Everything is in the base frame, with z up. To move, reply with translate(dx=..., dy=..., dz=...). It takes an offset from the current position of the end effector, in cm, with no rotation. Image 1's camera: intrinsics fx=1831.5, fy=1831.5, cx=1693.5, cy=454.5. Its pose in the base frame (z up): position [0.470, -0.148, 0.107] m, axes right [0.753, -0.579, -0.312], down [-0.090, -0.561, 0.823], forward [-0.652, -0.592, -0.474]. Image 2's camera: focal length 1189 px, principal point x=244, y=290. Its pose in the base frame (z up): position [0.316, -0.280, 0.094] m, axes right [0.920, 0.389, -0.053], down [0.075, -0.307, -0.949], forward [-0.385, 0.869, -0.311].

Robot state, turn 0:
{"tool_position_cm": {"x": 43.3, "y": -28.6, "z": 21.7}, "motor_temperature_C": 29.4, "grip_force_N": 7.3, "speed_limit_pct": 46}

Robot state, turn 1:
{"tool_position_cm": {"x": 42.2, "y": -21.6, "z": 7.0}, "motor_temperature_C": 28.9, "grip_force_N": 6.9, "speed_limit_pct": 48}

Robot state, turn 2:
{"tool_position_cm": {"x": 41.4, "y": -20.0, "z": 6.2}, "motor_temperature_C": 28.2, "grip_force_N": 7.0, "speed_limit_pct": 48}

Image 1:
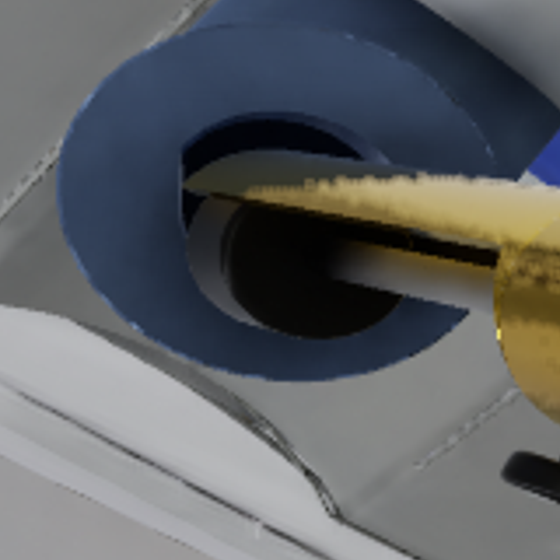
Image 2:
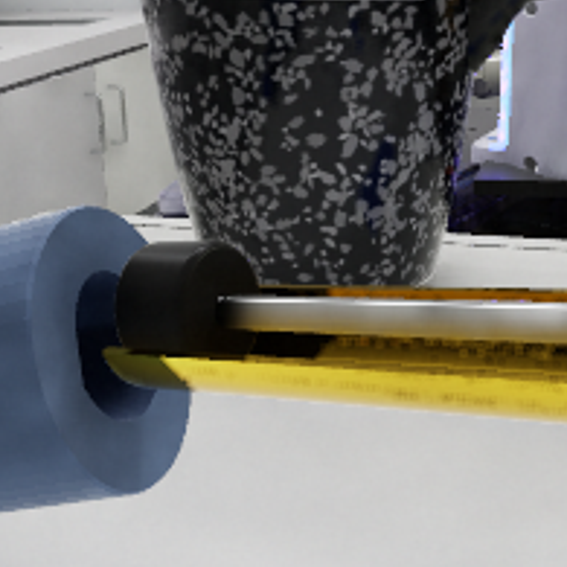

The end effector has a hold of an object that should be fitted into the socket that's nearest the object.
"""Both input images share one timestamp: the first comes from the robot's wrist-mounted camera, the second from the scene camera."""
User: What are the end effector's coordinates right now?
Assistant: {"x": 41.4, "y": -20.0, "z": 6.2}

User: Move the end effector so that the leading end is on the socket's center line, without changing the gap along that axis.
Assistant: translate(dx=0.1, dy=0.1, dz=-0.3)

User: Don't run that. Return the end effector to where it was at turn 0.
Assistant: translate(dx=1.9, dy=-8.6, dz=15.5)

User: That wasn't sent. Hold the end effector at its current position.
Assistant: translate(dx=0.0, dy=0.0, dz=0.0)
